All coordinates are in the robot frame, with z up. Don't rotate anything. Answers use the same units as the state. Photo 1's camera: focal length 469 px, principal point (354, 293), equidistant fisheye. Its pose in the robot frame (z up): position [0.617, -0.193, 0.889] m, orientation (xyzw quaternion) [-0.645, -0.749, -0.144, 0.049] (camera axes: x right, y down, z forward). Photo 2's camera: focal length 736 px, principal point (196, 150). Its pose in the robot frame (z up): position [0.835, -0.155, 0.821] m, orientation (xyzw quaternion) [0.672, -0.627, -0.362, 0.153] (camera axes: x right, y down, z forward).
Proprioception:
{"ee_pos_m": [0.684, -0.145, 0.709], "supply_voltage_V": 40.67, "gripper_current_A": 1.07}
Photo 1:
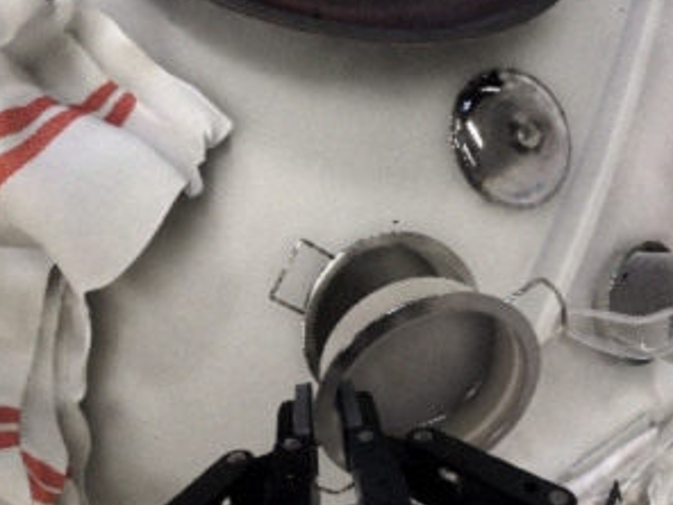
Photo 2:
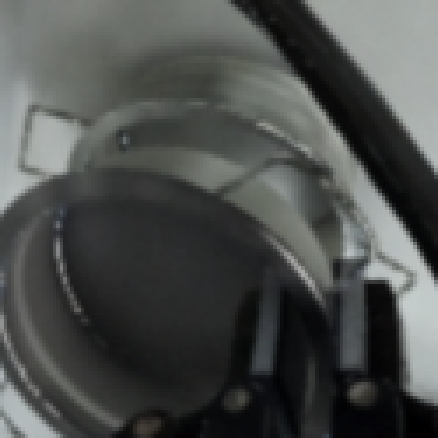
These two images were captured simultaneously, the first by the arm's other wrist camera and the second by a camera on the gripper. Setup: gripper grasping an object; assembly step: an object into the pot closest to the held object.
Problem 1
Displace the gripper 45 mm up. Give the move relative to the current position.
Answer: [0.000, 0.000, 0.045]
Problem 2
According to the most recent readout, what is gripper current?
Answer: 1.07 A
